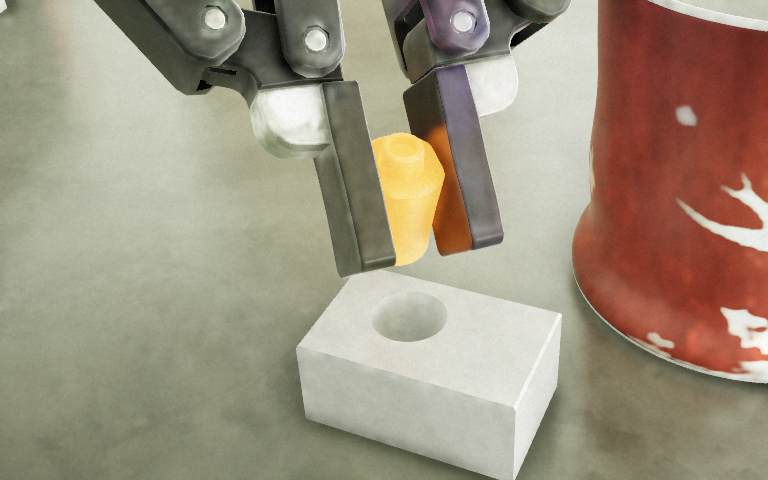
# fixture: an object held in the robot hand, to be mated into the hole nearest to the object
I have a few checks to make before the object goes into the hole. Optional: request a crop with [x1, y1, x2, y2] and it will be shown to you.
[140, 10, 550, 420]
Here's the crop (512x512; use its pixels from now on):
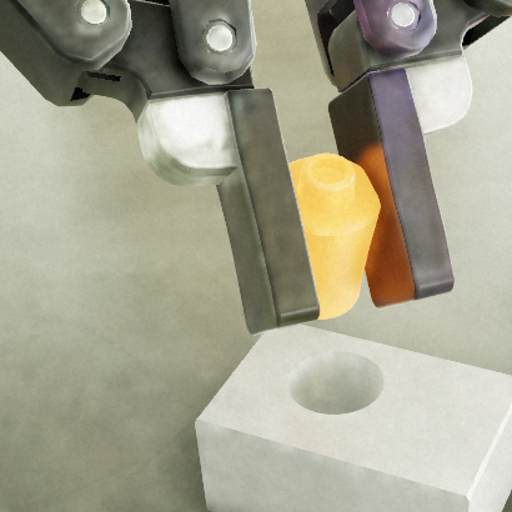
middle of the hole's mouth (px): x=335, y=381
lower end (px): x=316, y=285
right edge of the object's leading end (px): x=360, y=286
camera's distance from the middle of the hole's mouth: 23.0 cm
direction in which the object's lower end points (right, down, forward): [-0.06, 0.65, 0.76]
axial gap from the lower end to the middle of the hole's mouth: 23.8 mm
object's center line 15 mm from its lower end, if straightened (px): x=312, y=214
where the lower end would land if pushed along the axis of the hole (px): x=322, y=387

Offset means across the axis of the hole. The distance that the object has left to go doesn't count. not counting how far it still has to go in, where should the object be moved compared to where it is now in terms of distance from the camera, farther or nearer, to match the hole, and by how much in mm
farther, 1.5 mm

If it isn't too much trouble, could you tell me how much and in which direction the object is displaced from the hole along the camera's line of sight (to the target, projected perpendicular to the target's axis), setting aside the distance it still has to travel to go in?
1.5 mm toward the camera

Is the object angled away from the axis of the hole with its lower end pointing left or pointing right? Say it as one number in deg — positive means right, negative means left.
-6

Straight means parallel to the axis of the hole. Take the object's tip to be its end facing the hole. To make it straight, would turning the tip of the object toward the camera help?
Yes

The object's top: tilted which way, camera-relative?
Toward the camera.
